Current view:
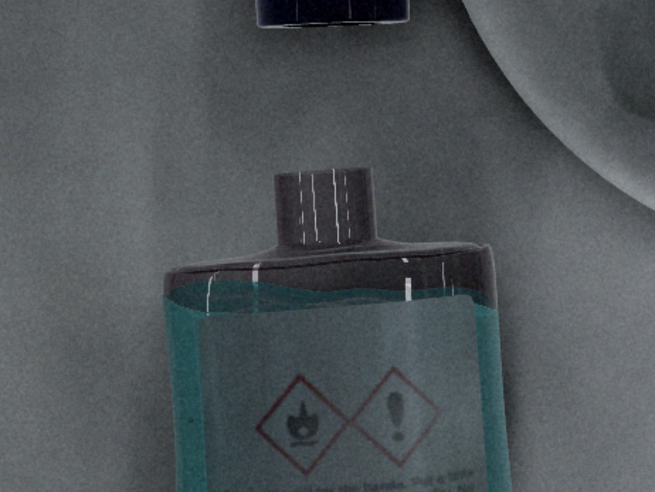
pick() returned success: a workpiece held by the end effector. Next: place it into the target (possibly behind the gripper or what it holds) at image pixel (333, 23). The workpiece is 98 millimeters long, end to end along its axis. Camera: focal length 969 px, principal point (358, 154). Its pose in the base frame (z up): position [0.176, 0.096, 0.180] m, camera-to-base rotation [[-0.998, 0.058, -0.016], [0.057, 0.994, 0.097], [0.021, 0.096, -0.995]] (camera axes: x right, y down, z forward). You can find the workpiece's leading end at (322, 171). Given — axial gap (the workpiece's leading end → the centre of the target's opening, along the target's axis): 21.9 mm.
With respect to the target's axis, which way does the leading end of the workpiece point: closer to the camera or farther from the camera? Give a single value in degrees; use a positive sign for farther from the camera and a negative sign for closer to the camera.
8
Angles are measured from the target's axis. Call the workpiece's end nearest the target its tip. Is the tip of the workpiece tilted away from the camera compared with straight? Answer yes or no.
yes
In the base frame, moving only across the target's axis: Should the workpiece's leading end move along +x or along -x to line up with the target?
-x
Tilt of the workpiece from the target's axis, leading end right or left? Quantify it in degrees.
Left, 1°
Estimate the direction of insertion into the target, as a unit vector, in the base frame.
[0.00, -1.00, 0.00]
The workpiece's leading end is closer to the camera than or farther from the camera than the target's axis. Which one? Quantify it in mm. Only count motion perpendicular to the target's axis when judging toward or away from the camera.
Unclear from this view: somewhere between 14.0 mm closer and 7.0 mm farther. A closer look or another angle would help.
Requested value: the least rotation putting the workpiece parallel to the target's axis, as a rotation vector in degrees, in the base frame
[-8, 0, -1]
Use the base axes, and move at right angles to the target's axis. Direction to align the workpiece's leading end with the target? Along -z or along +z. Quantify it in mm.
Can't tell exactly from this view: somewhere between 4.0 mm -z and 17.0 mm +z. A closer look or another angle would help.
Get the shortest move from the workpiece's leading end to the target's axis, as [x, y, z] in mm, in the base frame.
[-3.0, 0.0, 2.4]
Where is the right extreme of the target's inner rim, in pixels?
(385, 20)
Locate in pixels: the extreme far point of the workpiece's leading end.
(323, 173)
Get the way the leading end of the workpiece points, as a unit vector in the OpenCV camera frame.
[-0.07, -1.00, 0.05]
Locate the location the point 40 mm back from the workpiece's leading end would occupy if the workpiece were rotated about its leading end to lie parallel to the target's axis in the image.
(338, 429)
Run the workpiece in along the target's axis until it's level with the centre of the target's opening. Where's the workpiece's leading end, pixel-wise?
(313, 25)
